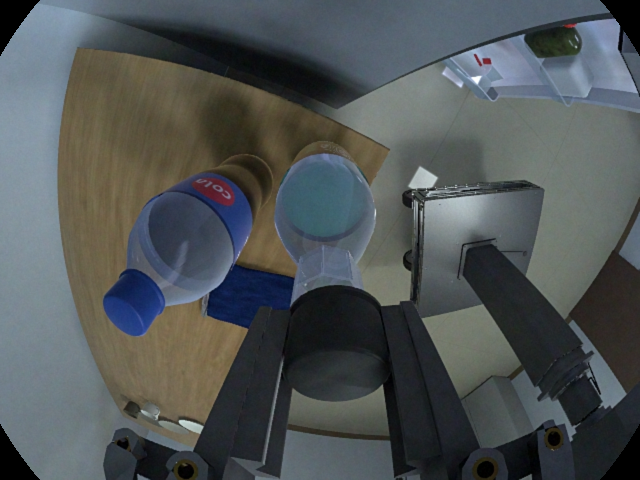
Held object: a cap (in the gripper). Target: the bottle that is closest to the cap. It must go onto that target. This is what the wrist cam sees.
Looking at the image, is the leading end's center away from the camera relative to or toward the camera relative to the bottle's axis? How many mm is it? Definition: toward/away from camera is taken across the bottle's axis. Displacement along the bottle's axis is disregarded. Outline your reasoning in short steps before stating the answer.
Leading end at [335, 323], bottle at [327, 303]
Gap along the axis ≈ 10.0 mm
Pushed straight on, it lands at [334, 306]
Its miss has a component of 3.2 px away from the camera
Scale that way ≈ 1.77 px/mm
Offset = 3.2 / 1.77 = 1.8 mm
Final answer: Away, 1.8 mm

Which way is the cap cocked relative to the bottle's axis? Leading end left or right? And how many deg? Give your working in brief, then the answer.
Leading end at [335, 323]
20 mm back along its center line: [336, 365]
If it were straight, that would be at [338, 365]
The difference has a component of 1.2 px left
At about 3.04 px/mm, that's 1.2 / 3.04 = 0.4 mm
Its back end leans asin(0.4 / 20) = 1° that way, so its leading end points right
Final answer: Right, 1°
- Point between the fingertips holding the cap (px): [336, 329]
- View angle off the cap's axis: 46°
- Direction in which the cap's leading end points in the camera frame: [0.02, -0.45, 0.89]
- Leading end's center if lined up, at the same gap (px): [327, 320]
